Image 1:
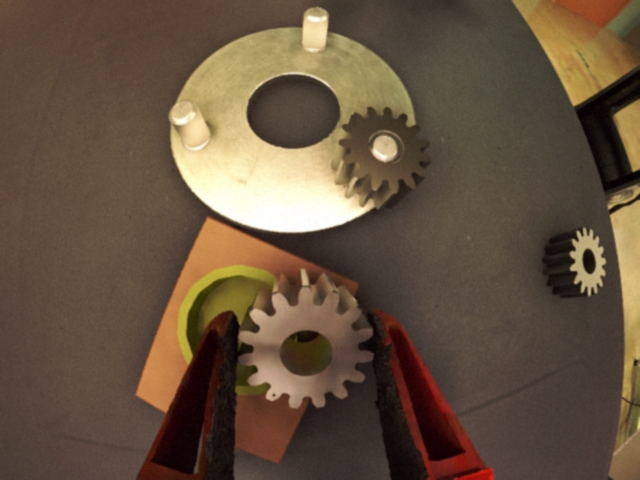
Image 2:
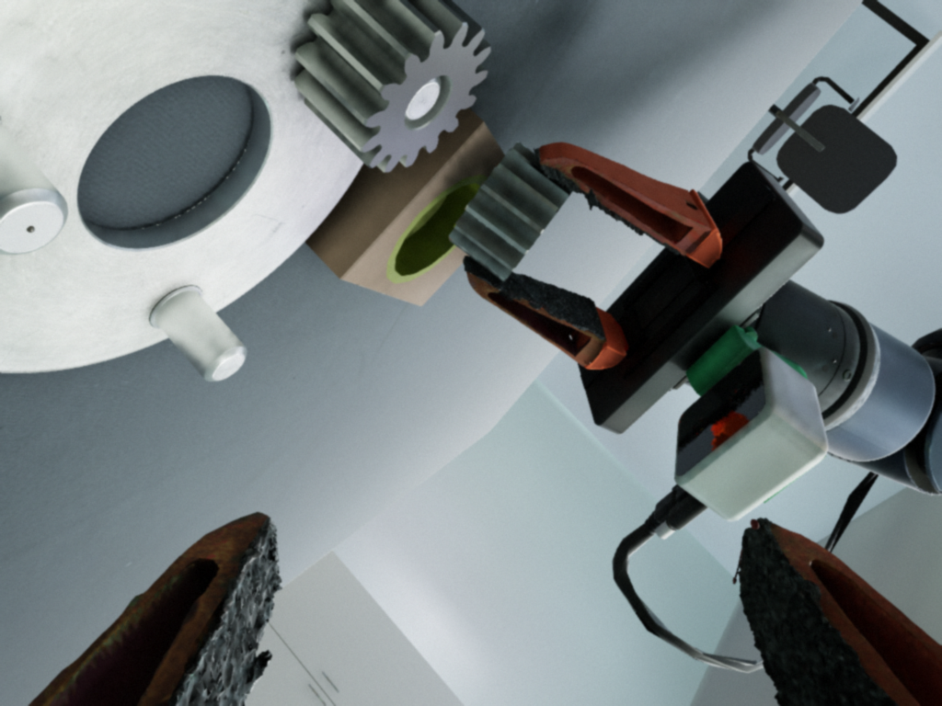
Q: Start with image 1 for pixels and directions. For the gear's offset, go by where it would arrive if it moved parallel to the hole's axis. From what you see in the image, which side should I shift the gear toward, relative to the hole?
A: The left
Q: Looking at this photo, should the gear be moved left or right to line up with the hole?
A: It should be moved left.
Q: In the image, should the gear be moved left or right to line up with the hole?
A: Left
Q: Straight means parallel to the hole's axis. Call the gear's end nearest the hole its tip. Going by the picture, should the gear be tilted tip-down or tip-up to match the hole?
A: tip-down
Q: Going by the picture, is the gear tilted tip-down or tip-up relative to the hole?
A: tip-up
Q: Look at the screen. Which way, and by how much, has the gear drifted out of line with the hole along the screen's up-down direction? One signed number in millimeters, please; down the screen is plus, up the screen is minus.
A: -4 mm
